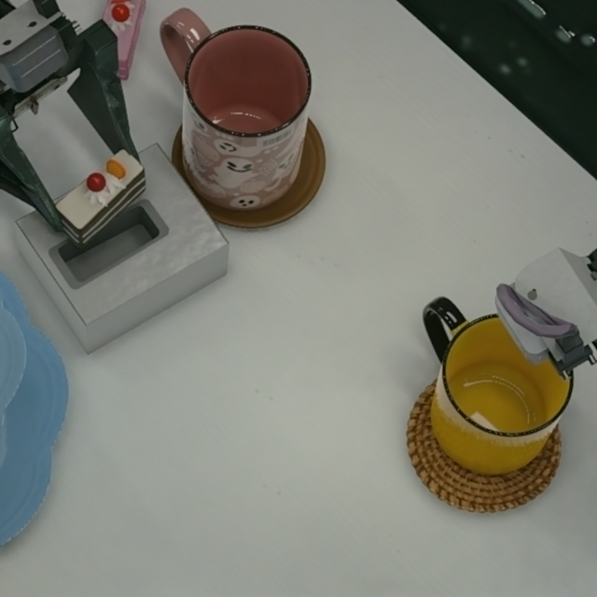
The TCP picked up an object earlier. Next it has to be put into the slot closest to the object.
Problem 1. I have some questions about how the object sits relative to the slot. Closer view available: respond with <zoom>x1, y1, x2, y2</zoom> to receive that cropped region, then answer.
<zoom>10, 60, 240, 290</zoom>
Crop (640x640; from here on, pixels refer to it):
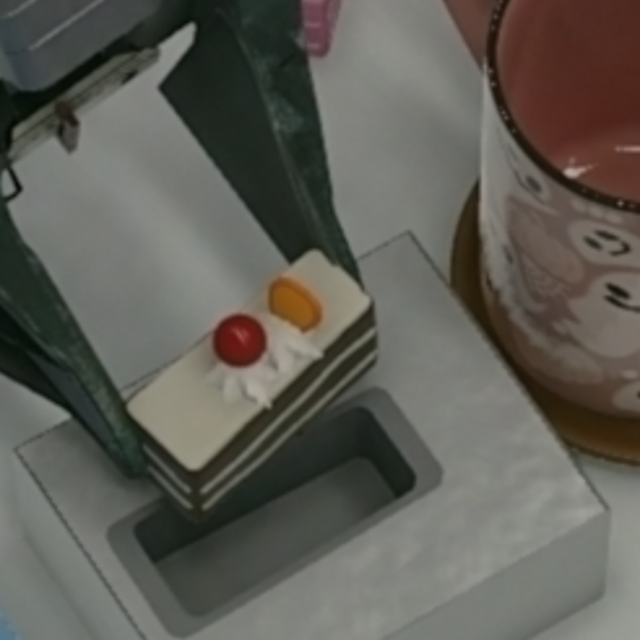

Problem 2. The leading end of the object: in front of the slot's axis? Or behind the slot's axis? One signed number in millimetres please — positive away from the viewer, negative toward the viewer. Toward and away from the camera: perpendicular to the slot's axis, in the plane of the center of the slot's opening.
24

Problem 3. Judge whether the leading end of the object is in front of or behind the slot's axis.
behind

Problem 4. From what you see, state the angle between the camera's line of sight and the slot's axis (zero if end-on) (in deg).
25 degrees

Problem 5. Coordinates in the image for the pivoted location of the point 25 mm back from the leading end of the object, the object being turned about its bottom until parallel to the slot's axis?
(253, 368)

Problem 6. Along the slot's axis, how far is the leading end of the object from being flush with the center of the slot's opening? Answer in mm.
6 mm

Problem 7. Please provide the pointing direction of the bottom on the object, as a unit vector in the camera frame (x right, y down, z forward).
[-0.06, 0.37, 0.93]

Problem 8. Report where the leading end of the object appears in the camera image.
(255, 412)

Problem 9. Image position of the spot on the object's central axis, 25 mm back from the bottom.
(253, 371)

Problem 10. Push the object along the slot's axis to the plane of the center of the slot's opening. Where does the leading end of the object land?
(255, 423)

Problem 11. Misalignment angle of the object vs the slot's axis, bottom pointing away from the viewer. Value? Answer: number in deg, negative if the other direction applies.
2

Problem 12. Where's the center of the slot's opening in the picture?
(276, 507)

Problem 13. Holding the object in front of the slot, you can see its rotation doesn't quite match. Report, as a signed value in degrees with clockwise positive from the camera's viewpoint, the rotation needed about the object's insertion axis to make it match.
+12 degrees

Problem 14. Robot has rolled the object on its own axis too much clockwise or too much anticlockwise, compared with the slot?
anticlockwise
